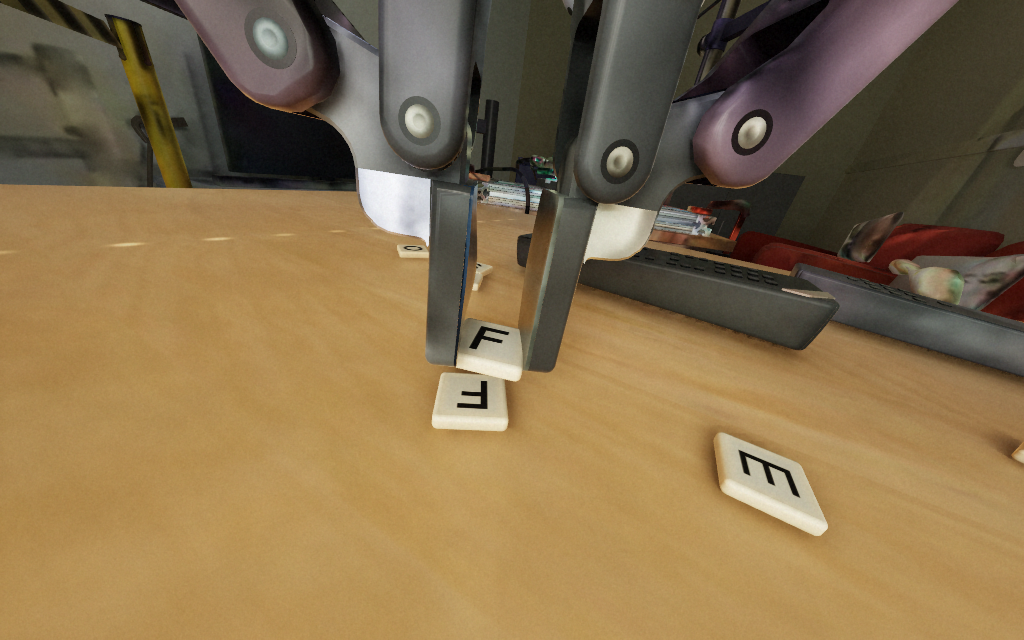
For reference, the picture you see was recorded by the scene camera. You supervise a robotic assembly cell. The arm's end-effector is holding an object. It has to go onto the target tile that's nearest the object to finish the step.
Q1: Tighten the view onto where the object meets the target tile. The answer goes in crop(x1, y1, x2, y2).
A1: crop(380, 260, 560, 440)
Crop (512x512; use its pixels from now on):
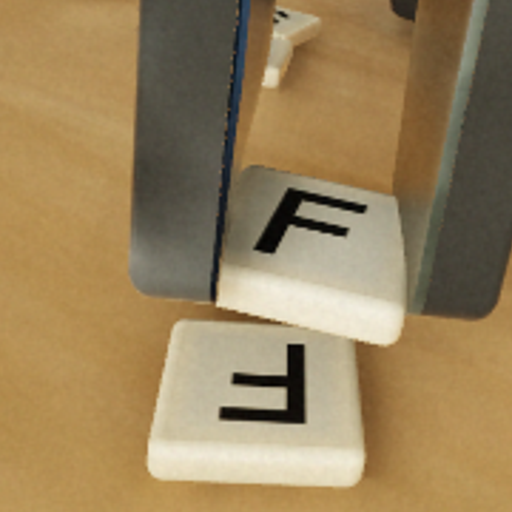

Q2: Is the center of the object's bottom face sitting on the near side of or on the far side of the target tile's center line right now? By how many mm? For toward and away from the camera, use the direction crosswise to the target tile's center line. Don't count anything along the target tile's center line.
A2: 1.8 mm to the far side

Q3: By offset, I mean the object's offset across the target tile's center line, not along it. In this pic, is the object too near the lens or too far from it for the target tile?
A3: Too far

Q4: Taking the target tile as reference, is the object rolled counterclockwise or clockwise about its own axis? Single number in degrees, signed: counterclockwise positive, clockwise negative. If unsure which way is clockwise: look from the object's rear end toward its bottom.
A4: -15

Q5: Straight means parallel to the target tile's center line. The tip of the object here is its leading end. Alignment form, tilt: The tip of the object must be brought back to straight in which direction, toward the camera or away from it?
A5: The tip must be brought back 2° toward the camera.

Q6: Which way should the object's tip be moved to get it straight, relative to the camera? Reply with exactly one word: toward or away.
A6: toward

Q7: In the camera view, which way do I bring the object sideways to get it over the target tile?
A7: To the left

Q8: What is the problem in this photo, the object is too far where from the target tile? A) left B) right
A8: B

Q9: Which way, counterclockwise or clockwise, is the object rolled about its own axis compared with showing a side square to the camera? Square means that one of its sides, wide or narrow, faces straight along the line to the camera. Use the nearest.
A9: Clockwise

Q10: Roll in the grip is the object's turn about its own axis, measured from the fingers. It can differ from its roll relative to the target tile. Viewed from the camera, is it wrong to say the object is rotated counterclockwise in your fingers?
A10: Yes

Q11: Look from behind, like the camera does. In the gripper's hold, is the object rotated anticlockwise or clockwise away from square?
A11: It's rotated clockwise by 12 degrees.

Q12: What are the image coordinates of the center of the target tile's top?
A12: (262, 379)

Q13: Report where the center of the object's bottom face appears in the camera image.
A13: (310, 264)

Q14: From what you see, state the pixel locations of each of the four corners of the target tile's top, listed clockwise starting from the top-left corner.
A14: (173, 312), (355, 324), (369, 459), (144, 449)

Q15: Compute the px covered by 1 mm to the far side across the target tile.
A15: 7.2

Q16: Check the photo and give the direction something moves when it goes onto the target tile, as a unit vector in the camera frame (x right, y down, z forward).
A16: [-0.14, 0.89, 0.44]

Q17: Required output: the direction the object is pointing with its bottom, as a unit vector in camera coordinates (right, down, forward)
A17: [-0.15, 0.87, 0.47]

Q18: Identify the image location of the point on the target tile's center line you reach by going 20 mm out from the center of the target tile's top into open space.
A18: (283, 194)

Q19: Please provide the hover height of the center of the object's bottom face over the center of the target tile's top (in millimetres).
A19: 12.1

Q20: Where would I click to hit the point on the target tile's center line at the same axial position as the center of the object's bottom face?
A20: (274, 272)

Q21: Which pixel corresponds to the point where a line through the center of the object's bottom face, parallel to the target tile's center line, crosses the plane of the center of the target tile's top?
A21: (296, 369)

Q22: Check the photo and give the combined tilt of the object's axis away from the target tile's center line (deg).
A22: 2
